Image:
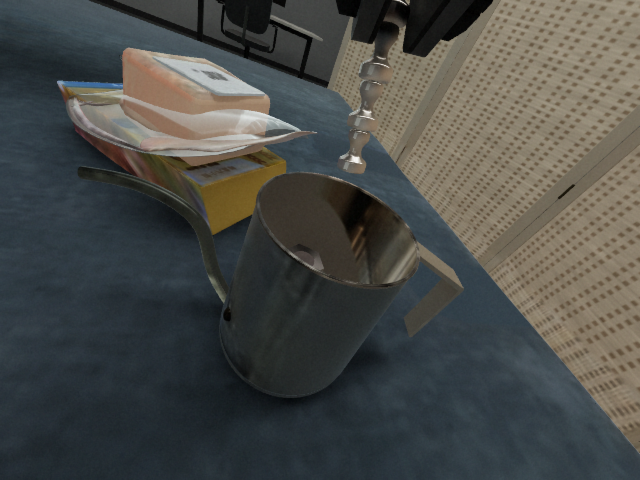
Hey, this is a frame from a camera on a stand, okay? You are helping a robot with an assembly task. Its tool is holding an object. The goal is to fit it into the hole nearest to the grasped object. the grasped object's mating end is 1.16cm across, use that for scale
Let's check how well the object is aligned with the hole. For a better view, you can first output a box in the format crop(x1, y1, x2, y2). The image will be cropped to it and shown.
crop(210, 40, 510, 340)
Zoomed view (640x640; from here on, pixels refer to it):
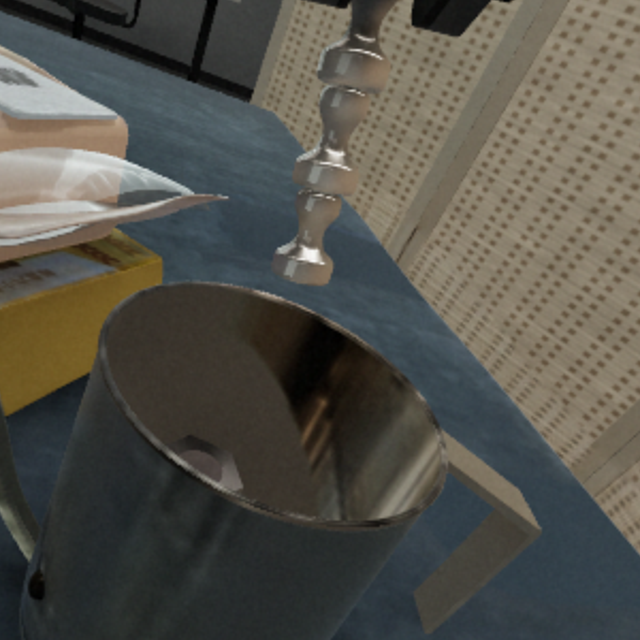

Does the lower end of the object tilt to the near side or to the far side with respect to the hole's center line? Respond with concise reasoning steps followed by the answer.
If it were straight, the object would be seen about 69° from end-on
It's seen about 79° from end-on
Its upper end leans 79 - 69 = 10° to the far side, so its lower end points to the near side
=> Near side

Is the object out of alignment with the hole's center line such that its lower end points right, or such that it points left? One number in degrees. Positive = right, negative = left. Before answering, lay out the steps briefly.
Lower end at [299, 277]
30 mm back along its center line: [344, 100]
If it were straight, that would be at [375, 110]
The difference has a component of 32.5 px left
At about 6.12 px/mm, that's 32.5 / 6.12 = 5.3 mm
Its upper end leans asin(5.3 / 30) = 10° that way, so its lower end points right
=> 10

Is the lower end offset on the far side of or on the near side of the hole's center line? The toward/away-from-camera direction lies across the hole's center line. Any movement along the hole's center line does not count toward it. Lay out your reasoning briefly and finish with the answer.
Lower end at [299, 277], hole at [199, 467]
Gap along the axis ≈ 55.2 mm
Pushed straight in, it lands at [212, 468]
Its miss has a component of 4.1 px to the far side
Scale that way ≈ 2.68 px/mm
Offset = 4.1 / 2.68 = 1.5 mm
=> Far side
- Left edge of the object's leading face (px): [270, 270]
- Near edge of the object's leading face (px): [296, 283]
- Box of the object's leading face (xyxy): [270, 269, 328, 287]
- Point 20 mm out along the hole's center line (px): [224, 409]
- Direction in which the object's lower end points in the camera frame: [-0.20, 0.86, 0.47]
